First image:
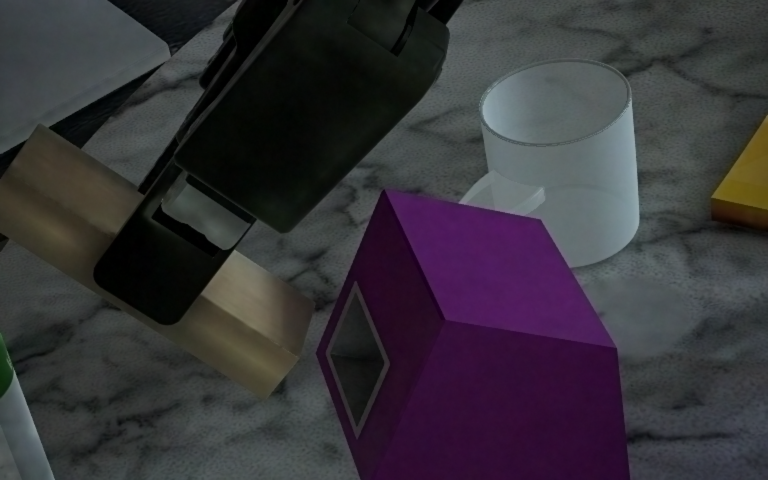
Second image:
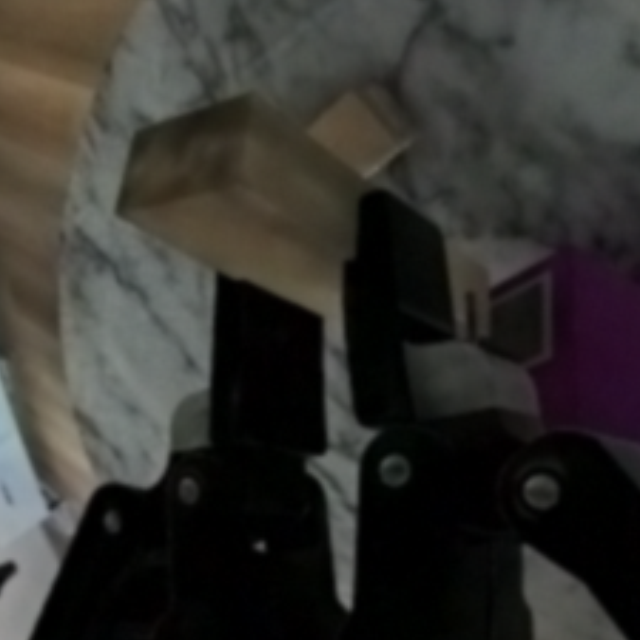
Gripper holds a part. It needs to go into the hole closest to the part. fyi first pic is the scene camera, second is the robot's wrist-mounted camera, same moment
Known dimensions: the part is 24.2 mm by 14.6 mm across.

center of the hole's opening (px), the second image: (494, 339)

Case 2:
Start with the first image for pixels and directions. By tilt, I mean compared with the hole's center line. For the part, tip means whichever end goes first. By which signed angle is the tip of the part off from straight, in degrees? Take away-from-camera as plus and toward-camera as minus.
-9.0°

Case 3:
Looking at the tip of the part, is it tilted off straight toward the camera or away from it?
Toward

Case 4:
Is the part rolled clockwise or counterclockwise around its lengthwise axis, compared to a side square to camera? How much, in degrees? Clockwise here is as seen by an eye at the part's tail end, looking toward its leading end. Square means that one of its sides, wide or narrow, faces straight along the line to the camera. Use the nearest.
clockwise, 32.4°
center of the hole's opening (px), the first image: (356, 358)

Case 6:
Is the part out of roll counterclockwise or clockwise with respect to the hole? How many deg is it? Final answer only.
clockwise, 5.1°

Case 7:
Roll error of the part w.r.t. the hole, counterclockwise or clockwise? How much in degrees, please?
clockwise, 5.1°

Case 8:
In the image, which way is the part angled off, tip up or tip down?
Tip down

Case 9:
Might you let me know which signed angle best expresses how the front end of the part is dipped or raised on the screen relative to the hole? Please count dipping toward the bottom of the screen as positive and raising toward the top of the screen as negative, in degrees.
+23.7°
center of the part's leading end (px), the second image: (436, 311)
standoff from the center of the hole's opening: 16 mm
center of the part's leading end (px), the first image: (291, 351)
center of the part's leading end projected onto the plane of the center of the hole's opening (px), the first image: (356, 360)
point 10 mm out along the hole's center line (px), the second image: (461, 322)

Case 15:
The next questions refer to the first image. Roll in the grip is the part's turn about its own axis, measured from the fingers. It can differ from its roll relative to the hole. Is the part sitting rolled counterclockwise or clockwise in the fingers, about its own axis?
clockwise
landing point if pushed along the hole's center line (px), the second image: (492, 339)
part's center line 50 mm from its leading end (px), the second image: (289, 225)
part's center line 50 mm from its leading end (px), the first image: (104, 231)
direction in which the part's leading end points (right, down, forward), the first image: [0.82, 0.54, 0.19]
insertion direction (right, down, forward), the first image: [0.91, 0.17, 0.39]
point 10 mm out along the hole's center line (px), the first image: (316, 352)
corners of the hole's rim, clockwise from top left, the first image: (355, 291), (384, 363), (356, 427), (329, 353)
